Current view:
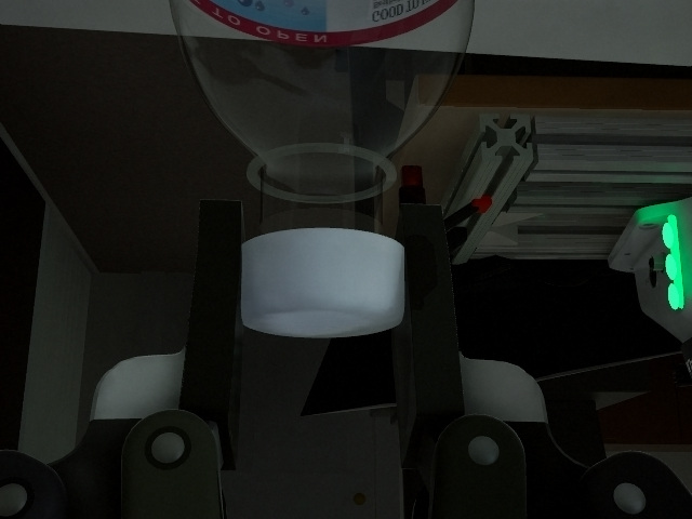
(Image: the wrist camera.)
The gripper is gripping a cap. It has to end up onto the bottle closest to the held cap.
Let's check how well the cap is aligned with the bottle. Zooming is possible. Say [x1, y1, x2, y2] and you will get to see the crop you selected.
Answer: [180, 90, 460, 370]
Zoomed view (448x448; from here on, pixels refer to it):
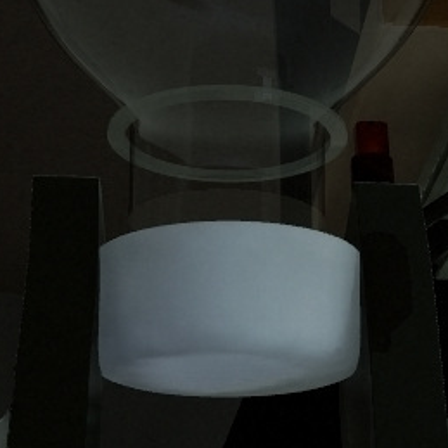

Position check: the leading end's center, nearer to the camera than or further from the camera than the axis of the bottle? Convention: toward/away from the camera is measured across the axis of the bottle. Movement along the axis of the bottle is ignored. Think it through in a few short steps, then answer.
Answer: Leading end at (227, 262), bottle at (226, 223)
Gap along the axis ≈ 8.5 mm
Pushed straight on, it lands at (228, 185)
Its miss has a component of 37.8 px nearer to the camera
Scale that way ≈ 3.08 px/mm
Offset = 37.8 / 3.08 = 12.3 mm
Final answer: nearer

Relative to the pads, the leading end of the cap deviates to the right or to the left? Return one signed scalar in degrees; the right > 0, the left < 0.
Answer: -1

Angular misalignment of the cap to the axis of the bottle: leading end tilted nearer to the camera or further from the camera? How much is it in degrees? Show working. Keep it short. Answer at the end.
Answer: If it were straight, the cap would be seen about 73° from end-on
It's seen about 73° from end-on
Its back end leans 73 - 73 = 0°
Final answer: 0°
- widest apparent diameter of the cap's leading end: 277 px
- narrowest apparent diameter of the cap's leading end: 79 px
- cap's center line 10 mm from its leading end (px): (227, 357)
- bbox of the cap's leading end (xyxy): [88, 219, 365, 298]
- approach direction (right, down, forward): [0.00, -0.96, 0.29]
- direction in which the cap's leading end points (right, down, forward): [-0.01, -0.96, 0.28]
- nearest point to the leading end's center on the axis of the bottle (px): (226, 295)
